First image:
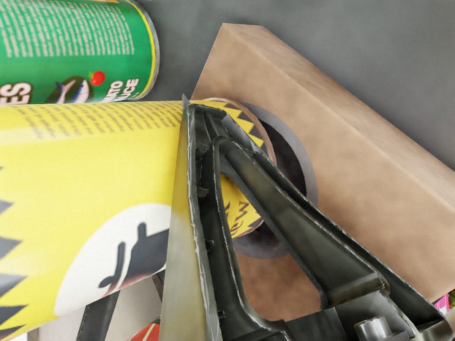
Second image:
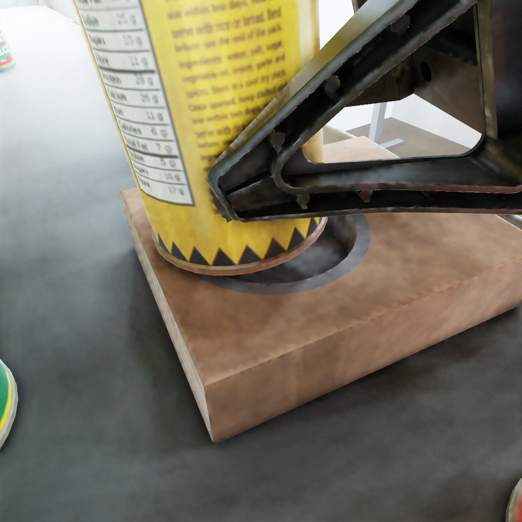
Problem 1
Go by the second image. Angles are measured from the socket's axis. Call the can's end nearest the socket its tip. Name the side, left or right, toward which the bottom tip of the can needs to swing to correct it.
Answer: left

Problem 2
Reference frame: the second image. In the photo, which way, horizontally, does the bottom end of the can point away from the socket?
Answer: Right

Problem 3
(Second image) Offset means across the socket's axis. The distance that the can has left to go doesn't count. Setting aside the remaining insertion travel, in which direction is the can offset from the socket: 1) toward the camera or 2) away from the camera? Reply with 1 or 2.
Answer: 1

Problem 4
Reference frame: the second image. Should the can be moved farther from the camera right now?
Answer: Yes

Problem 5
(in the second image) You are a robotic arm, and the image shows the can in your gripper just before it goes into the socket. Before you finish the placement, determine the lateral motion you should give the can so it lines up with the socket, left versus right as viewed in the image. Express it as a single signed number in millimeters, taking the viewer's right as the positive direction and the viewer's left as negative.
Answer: +9.1 mm

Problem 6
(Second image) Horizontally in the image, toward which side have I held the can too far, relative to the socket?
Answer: The left.

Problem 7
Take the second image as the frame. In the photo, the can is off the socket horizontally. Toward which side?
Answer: The left side
